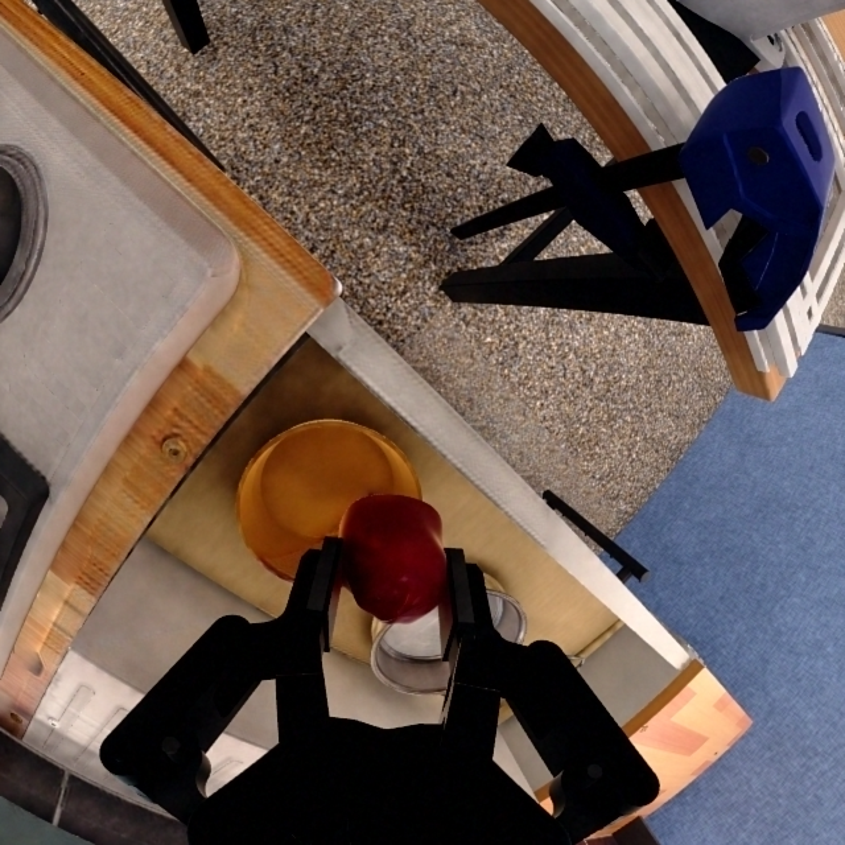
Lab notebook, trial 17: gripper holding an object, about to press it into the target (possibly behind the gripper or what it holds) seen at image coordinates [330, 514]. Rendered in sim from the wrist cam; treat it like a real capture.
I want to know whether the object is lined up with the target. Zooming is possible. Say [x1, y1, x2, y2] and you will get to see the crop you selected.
[140, 280, 620, 760]
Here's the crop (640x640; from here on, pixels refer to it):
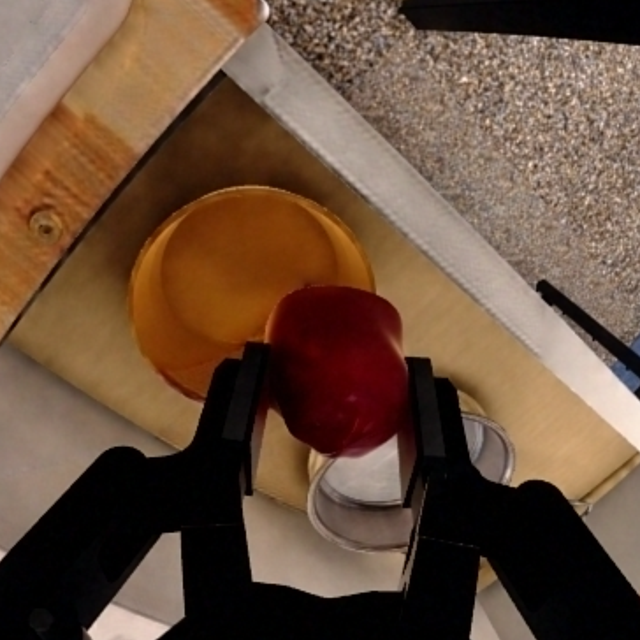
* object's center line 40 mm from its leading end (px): (348, 438)
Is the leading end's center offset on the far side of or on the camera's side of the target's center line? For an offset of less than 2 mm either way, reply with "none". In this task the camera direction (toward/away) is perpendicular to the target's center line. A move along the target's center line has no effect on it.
far side
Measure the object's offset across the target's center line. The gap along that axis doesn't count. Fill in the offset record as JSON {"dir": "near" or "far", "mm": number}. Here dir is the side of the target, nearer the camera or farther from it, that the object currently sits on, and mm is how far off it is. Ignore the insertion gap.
{"dir": "far", "mm": 5.0}
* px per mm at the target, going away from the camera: 2.7
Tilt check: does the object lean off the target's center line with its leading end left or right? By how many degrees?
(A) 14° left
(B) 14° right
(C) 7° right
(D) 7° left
C
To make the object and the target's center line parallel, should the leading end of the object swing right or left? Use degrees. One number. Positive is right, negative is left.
-7
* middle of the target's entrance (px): (253, 312)
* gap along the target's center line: 18.2 mm
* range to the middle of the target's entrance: 18.8 cm
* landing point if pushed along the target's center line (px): (321, 308)
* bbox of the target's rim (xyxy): [134, 195, 370, 405]
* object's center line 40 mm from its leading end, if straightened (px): (364, 417)
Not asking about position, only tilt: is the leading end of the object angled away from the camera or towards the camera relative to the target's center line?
towards
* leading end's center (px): (332, 336)
